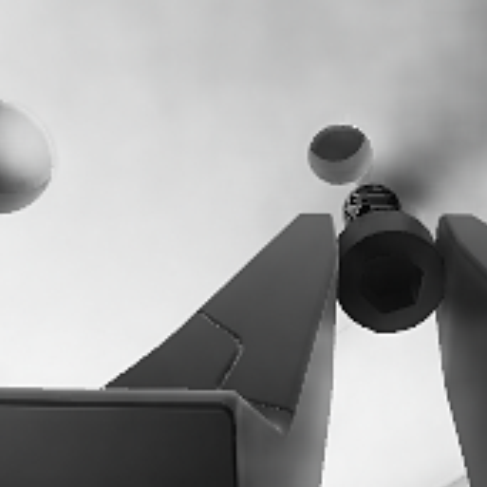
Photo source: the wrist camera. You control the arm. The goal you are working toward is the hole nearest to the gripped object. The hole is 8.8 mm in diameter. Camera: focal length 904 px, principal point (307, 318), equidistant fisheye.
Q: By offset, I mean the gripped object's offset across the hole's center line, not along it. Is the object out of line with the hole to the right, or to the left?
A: right

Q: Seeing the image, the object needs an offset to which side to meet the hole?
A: The left

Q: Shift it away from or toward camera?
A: Toward

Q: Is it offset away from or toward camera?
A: Away

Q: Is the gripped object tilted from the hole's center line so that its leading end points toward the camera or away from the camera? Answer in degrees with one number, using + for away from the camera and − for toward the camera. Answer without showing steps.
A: 6.7

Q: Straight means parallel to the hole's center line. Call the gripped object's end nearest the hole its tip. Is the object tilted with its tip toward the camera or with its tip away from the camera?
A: It's tilted 6.7° with its tip away from the camera.

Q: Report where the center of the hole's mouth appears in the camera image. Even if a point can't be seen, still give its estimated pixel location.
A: (340, 155)

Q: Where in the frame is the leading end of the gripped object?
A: (371, 210)

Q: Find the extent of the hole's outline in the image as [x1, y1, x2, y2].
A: [309, 125, 371, 184]

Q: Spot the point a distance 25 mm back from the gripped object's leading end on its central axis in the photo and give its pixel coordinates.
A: (388, 274)

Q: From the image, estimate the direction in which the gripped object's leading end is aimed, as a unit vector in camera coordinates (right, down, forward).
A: [-0.02, -0.41, 0.91]

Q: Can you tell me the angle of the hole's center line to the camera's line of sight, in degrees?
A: 20.6 deg

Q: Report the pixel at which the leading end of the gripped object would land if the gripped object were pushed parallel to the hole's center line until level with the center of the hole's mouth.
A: (369, 205)
